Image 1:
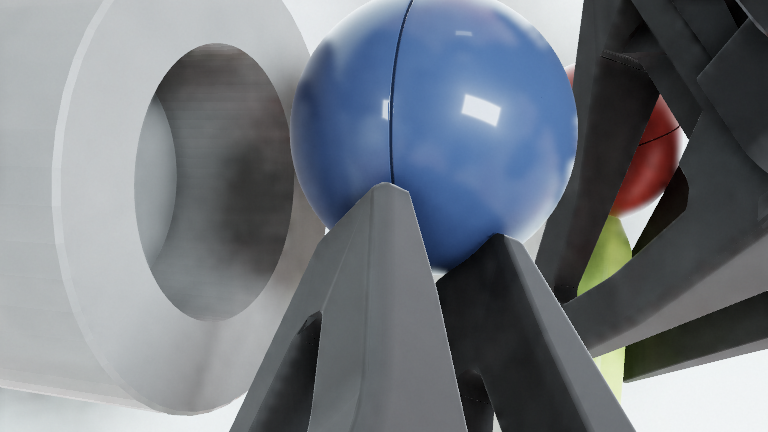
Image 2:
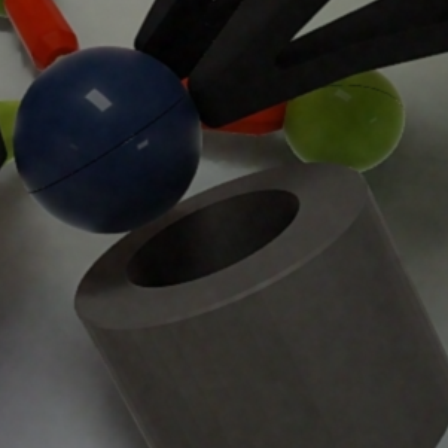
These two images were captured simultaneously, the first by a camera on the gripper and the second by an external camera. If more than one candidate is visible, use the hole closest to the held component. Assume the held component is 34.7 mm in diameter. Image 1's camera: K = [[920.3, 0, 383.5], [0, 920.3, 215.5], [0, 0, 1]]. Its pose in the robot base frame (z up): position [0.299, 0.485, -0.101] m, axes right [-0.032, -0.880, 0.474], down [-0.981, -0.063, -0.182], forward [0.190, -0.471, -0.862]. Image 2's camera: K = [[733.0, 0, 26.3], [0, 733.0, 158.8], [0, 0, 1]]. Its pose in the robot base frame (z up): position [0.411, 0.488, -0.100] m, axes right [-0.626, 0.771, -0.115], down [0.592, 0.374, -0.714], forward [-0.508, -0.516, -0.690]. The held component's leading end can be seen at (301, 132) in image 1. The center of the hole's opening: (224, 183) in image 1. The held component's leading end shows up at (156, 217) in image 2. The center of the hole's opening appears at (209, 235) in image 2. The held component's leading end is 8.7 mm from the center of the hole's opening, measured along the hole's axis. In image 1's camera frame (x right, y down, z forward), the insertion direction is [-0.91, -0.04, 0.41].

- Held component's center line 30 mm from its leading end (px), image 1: (536, 132)
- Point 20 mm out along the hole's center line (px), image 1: (366, 188)
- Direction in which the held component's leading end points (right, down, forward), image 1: [-0.95, -0.03, 0.30]
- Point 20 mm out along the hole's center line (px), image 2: (163, 144)
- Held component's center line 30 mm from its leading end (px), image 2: (69, 83)
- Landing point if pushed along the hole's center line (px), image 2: (176, 257)
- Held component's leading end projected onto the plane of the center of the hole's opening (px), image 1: (243, 132)
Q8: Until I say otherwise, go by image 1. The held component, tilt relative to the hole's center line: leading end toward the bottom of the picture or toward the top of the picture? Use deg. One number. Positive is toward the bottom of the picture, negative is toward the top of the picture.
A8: 1
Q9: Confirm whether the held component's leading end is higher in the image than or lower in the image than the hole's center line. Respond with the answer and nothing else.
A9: Higher
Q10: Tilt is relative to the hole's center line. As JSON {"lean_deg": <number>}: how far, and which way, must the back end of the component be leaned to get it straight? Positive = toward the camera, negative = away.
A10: {"lean_deg": 7}
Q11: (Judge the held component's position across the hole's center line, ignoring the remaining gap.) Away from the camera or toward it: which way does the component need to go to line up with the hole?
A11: toward
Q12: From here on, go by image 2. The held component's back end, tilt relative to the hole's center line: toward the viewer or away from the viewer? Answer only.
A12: Away
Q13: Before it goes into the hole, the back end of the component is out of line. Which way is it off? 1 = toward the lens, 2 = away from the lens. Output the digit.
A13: 2
